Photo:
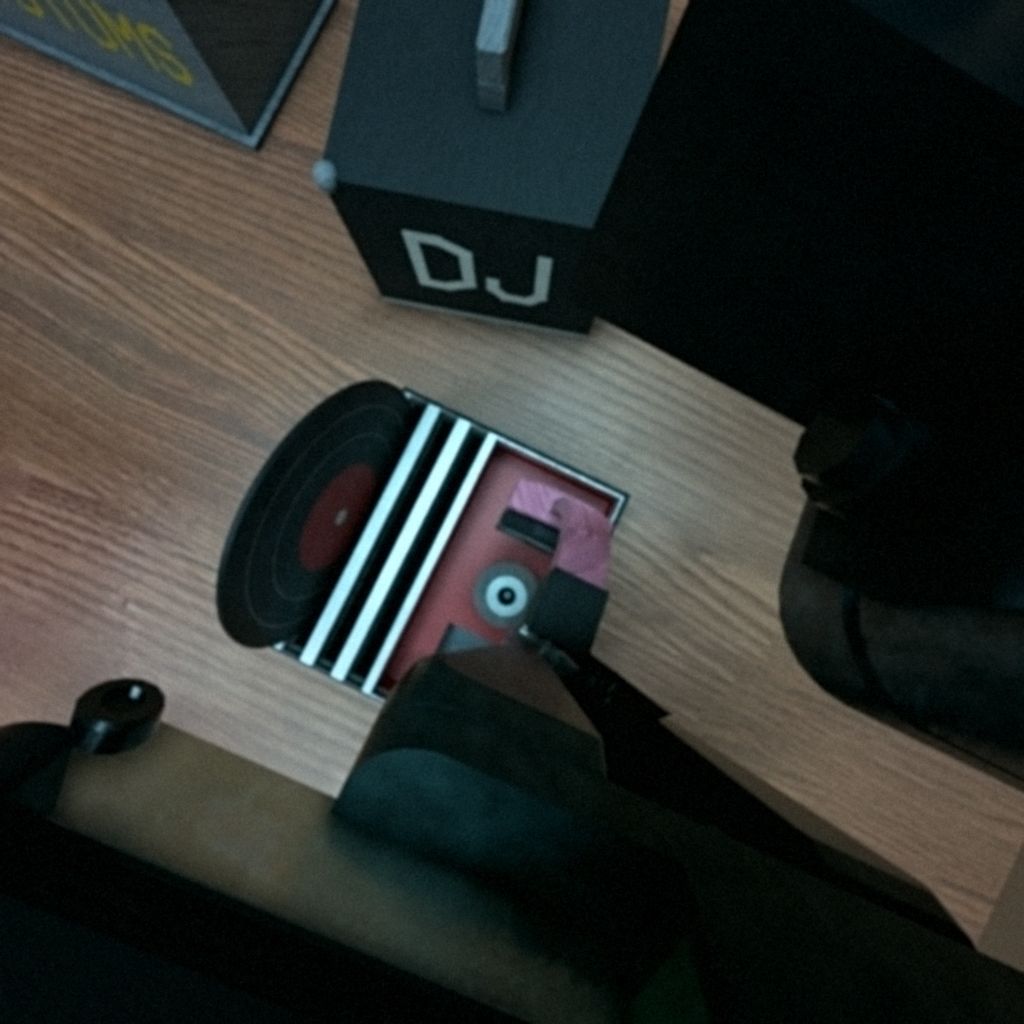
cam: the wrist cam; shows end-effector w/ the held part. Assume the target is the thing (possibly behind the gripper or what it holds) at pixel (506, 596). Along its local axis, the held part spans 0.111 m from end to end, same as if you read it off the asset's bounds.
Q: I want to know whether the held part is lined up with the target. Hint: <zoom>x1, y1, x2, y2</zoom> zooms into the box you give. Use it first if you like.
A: <zoom>330, 470, 680, 820</zoom>
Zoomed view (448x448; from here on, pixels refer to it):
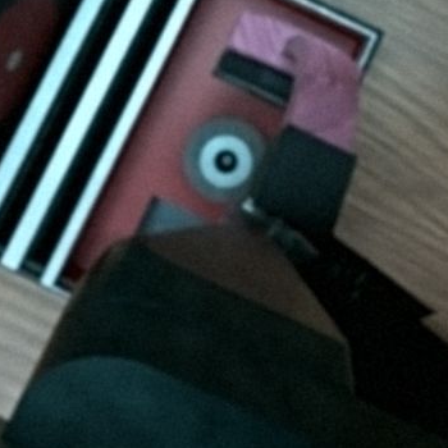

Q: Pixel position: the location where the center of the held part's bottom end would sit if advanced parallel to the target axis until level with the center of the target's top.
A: (226, 161)

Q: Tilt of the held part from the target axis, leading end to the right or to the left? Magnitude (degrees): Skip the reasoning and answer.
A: Left, 5°

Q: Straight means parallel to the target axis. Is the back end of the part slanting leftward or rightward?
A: It slants rightward.

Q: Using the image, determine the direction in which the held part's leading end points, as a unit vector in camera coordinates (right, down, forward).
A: [-0.09, 0.04, 1.00]

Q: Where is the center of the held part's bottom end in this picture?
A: (225, 172)

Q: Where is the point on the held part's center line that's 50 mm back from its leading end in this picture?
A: (239, 200)

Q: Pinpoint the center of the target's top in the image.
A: (226, 161)

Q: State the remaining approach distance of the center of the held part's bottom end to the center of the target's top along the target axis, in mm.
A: Unclear when looking along the axis: about 18 to 45 mm. A look from the side would settle it.

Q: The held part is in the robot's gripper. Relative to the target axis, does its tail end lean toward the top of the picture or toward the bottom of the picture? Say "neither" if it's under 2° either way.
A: neither

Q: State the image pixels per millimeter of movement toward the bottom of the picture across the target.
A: 2.3

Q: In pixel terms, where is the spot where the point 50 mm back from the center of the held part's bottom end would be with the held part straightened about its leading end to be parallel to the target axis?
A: (224, 197)
